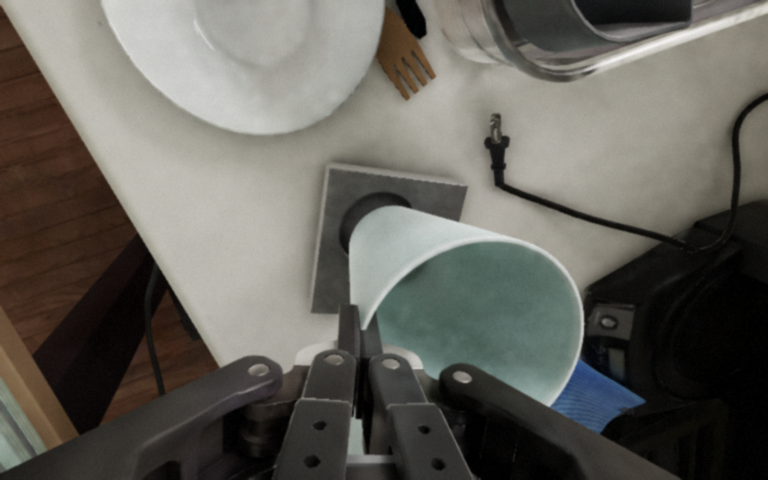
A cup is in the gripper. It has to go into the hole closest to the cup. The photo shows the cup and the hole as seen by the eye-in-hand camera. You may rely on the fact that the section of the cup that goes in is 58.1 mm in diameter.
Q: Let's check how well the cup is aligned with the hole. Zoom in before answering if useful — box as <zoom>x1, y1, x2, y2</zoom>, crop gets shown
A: <zoom>230, 160, 520, 450</zoom>
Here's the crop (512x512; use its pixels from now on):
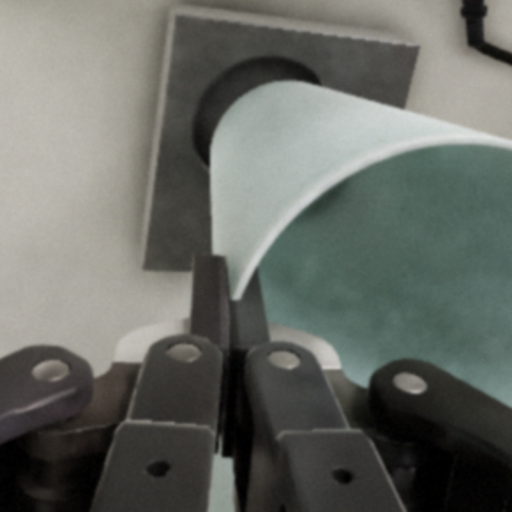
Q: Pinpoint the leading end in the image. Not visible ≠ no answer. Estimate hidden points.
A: [283, 152]
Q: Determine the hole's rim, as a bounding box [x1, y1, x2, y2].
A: [192, 56, 335, 193]
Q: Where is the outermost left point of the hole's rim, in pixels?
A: [191, 133]
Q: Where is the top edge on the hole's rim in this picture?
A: [264, 56]
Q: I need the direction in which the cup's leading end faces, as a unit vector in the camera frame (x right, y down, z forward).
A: [-0.22, -0.29, 0.93]
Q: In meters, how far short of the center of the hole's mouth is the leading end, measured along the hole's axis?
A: 0.0267 m
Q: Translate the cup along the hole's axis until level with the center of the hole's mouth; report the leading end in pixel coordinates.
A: [267, 128]
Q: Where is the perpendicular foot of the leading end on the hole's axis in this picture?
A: [281, 152]
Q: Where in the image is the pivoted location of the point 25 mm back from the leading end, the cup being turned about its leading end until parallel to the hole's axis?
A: [301, 180]
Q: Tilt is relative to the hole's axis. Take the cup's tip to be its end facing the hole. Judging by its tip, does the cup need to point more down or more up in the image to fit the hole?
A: up
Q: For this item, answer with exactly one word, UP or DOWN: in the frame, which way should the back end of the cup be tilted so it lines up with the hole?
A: DOWN
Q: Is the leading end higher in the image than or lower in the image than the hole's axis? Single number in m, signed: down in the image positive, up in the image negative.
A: 0.0003
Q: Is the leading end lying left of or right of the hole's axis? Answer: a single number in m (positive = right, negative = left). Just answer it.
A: 0.0009
